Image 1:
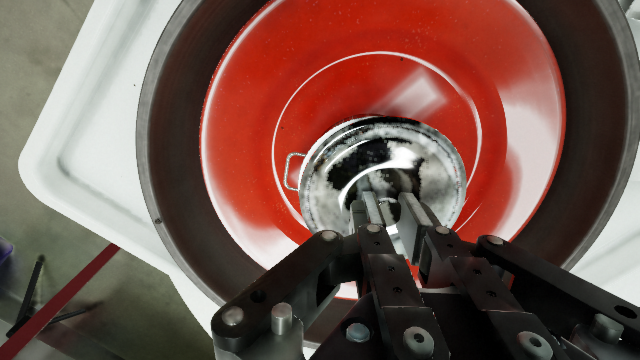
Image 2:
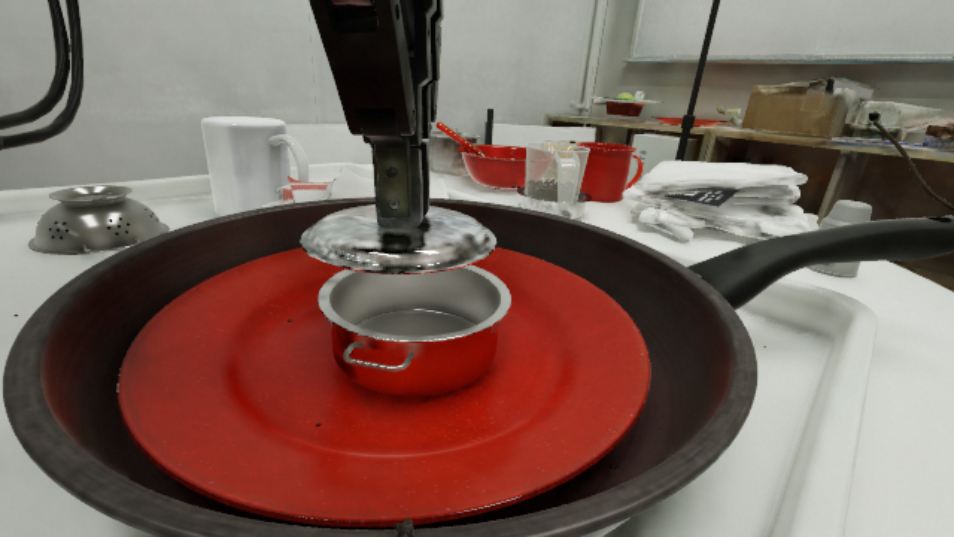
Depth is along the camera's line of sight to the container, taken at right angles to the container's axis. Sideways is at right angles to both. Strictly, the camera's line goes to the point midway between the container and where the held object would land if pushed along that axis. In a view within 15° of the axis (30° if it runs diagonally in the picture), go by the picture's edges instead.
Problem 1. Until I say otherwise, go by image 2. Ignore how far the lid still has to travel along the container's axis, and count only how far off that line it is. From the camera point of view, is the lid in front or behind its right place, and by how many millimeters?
Behind, 3 mm
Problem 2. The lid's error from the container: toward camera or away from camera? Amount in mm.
Away from camera, 3 mm.
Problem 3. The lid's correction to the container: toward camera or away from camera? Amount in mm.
Toward camera, 3 mm.
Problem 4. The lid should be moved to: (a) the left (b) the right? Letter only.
b
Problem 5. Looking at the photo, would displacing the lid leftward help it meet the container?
No
